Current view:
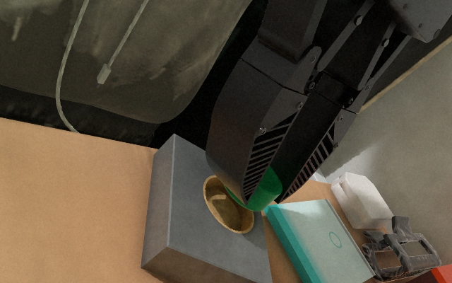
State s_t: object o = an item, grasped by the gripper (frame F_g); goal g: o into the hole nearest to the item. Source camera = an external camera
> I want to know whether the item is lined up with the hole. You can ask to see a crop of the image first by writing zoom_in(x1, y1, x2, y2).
zoom_in(180, 140, 290, 250)
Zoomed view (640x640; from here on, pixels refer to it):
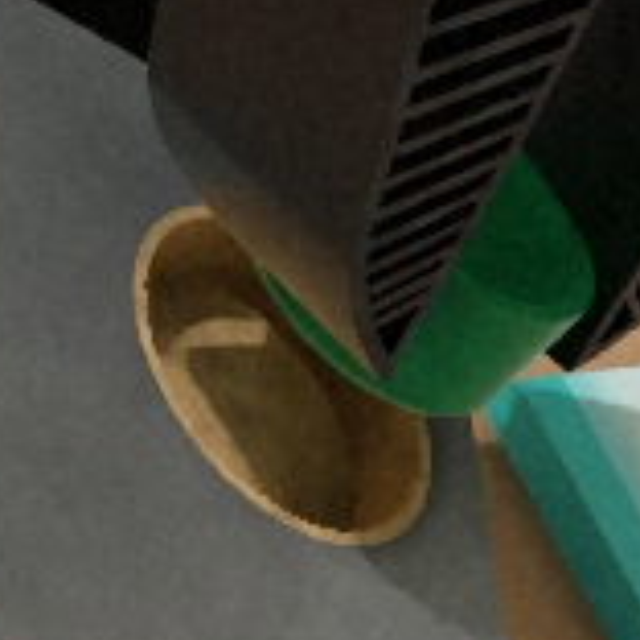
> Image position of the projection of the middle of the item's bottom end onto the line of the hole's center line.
[321, 340]
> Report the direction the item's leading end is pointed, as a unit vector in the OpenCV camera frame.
[-0.60, 0.68, 0.42]
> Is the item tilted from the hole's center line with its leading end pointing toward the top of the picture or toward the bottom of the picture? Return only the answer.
down
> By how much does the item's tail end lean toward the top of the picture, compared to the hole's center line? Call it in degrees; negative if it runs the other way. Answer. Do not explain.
+6
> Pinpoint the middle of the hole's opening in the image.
[287, 368]
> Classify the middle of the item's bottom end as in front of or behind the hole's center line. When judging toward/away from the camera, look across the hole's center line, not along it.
behind
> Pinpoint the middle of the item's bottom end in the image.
[364, 292]
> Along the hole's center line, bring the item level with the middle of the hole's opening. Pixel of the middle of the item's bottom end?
[331, 320]
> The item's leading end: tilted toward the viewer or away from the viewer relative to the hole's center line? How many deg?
toward, 3 degrees
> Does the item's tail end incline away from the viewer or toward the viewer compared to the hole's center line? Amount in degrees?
away, 3 degrees
